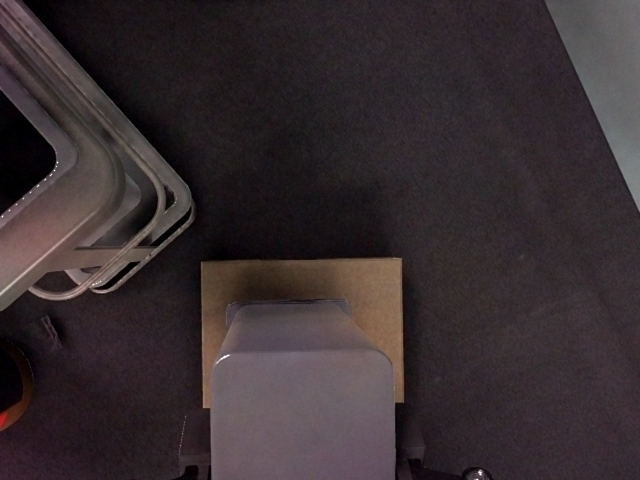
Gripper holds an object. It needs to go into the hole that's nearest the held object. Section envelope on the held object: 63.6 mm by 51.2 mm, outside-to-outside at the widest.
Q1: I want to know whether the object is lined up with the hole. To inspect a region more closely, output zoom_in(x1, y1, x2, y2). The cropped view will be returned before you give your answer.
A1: zoom_in(150, 200, 430, 480)
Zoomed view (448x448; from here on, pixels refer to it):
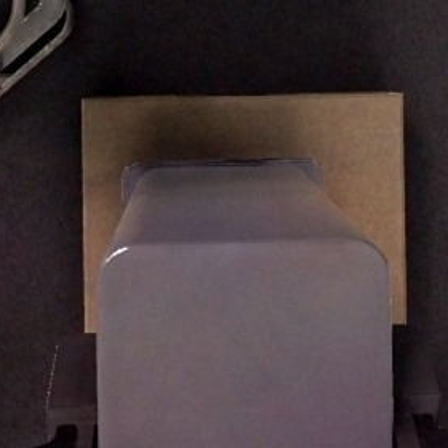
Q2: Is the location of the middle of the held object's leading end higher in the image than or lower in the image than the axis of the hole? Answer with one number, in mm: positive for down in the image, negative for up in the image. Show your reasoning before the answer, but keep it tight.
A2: Leading end at (224, 283), hole at (219, 277)
Gap along the axis ≈ 20.9 mm
Pushed straight in, it lands at (221, 268)
Its miss has a component of 9.4 px up in the image
Scale that way ≈ 3.63 px/mm
Offset = 9.4 / 3.63 = 2.6 mm
=> -2.6
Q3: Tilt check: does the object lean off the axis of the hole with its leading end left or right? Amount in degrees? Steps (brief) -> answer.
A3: Leading end at (224, 283)
50 mm back along its center line: (231, 329)
If it were straight, that would be at (232, 329)
The difference has a component of 1.7 px left
At about 4.77 px/mm, that's 1.7 / 4.77 = 0.4 mm
Its back end leans asin(0.4 / 50) = 0° that way
=> 0 deg
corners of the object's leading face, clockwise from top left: (122, 161), (321, 157), (325, 403), (125, 411)
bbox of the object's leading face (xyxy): [122, 157, 325, 411]
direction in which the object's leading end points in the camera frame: [-0.07, 0.01, 1.00]
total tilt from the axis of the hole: 0 deg
